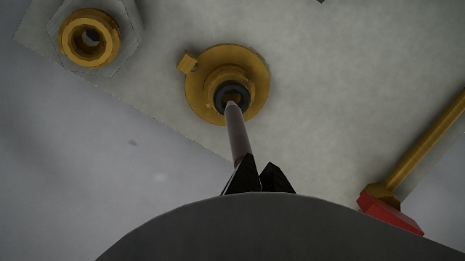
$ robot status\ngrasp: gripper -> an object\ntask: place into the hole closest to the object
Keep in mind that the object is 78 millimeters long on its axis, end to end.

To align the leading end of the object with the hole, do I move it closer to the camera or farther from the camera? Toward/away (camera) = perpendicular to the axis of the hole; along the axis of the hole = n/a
farther

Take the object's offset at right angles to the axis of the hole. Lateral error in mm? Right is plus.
-1.0 mm

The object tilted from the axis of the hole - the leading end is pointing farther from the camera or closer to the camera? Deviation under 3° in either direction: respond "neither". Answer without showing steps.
neither
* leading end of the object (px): (230, 103)
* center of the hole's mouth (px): (232, 100)
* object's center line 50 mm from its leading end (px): (242, 154)
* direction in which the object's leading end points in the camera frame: [-0.09, -0.43, 0.90]
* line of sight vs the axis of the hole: 21°
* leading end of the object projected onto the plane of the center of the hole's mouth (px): (229, 98)
